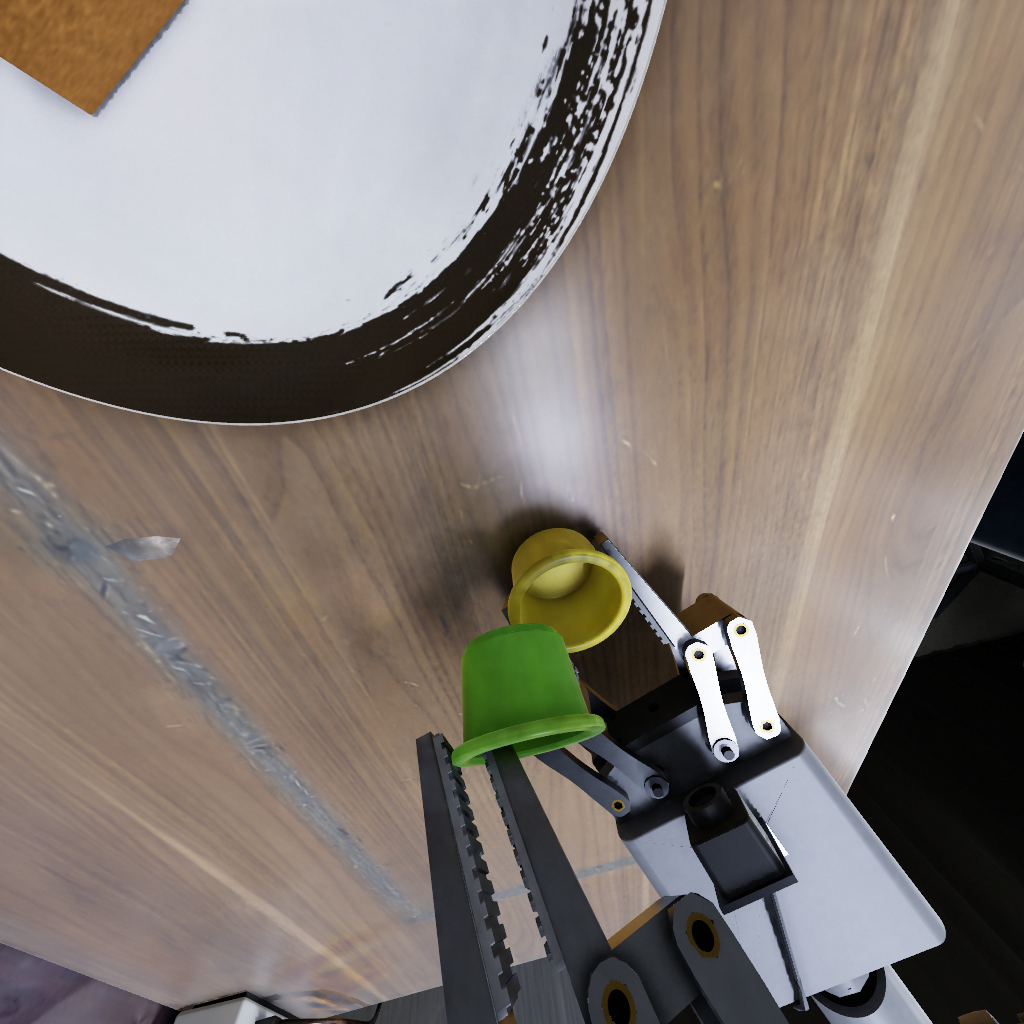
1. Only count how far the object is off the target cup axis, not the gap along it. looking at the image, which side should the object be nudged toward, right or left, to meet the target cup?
right
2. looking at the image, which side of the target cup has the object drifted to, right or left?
left
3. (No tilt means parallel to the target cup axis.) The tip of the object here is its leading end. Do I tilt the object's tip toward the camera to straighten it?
No.
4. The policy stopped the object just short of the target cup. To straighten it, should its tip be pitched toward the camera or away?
Its tip should be pitched away from the camera.
